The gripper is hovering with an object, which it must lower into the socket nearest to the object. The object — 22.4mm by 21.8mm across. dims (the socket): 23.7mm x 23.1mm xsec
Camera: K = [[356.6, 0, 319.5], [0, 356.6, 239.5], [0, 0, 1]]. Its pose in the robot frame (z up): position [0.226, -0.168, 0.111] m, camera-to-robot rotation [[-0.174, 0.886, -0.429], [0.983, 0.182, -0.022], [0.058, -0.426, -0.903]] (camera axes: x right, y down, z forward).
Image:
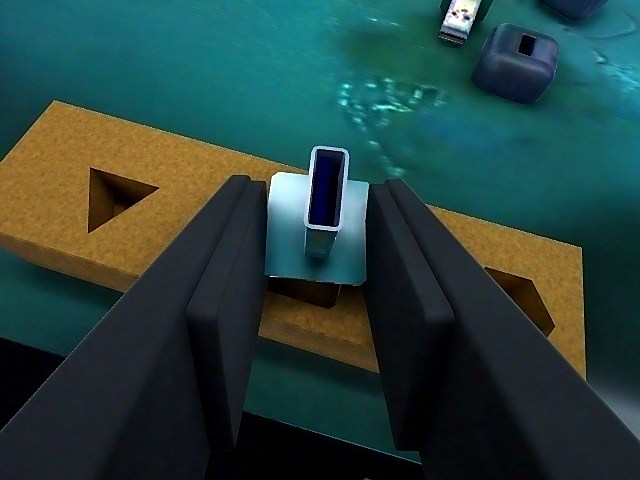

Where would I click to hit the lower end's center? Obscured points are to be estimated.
(317, 230)

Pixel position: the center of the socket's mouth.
(301, 251)

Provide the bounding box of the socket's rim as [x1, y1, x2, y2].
[238, 199, 358, 310]

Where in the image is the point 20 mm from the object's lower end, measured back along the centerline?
(323, 193)

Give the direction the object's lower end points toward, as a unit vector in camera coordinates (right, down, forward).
[-0.06, 0.26, 0.96]

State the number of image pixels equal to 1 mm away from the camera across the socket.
3.8

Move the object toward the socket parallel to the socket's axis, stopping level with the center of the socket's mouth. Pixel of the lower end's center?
(314, 252)

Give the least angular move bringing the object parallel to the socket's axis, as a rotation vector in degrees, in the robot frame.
[2, -10, 0]

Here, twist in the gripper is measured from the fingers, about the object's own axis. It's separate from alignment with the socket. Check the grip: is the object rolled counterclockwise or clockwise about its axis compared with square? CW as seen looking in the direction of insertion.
clockwise

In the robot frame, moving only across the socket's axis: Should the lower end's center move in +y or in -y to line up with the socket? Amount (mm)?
-y, 3.2 mm

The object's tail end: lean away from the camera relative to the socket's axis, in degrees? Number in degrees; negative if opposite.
-10

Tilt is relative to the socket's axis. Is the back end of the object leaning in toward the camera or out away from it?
toward

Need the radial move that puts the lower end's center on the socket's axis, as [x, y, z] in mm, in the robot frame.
[0.3, -3.2, 0.0]

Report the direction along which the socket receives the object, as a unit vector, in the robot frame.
[0.00, 0.00, -1.00]

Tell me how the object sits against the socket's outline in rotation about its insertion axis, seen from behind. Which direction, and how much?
Counterclockwise, 11 degrees
